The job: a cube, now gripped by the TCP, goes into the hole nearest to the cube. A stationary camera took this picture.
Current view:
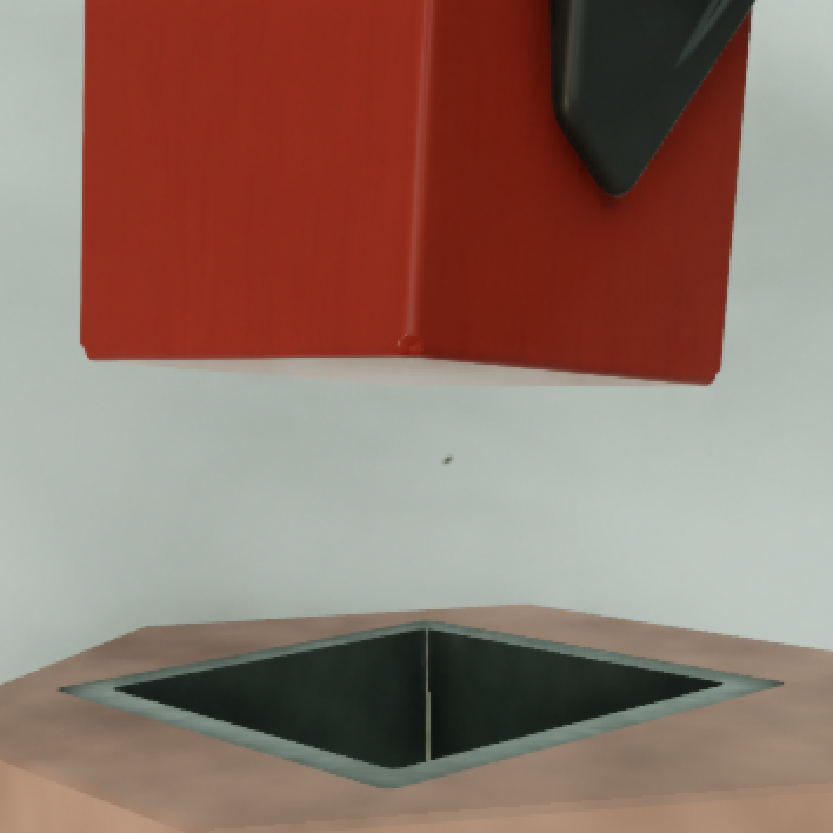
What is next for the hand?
Swing the cube's tail end 4° left and 4° toward the camera, pivoting on its leading end. Roll it 5° clockwise, as seen from its tail end. Move the cube 1.0 mm right and 2.4 mm away from the camera. Then guide it straight in.
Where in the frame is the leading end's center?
(398, 374)
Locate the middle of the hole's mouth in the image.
(412, 686)
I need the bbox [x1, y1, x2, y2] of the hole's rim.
[108, 628, 728, 770]
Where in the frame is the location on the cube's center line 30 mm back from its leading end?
(413, 82)
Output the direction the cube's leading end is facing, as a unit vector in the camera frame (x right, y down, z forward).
[-0.04, 0.98, 0.19]
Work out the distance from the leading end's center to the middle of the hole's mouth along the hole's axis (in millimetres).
35.5 mm
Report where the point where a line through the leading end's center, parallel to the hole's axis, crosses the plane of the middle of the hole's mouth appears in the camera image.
(403, 690)
